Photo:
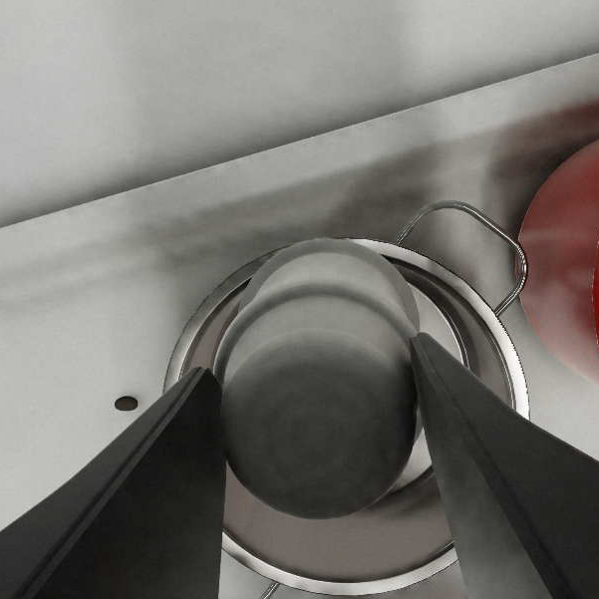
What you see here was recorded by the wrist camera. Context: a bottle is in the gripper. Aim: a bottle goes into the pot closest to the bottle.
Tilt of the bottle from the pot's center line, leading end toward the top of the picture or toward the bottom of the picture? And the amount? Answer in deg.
3 degrees up

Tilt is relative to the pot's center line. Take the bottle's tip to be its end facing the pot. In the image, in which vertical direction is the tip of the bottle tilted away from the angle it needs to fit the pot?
Up

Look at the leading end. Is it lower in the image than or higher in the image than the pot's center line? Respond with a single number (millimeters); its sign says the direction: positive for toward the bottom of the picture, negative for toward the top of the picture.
-25.9

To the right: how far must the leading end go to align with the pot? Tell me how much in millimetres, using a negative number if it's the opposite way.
3.9

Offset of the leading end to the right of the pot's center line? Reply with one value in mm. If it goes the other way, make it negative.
-3.9
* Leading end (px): (328, 328)
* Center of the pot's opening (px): (342, 421)
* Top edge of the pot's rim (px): (343, 251)
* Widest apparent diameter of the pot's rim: 340 px
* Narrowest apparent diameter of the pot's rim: 328 px
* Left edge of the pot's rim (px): (174, 419)
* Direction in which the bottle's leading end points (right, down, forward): [0.04, -0.14, 0.99]
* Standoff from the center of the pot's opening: 4.2 mm
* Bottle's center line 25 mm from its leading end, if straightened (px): (324, 348)
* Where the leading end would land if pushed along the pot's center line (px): (328, 325)
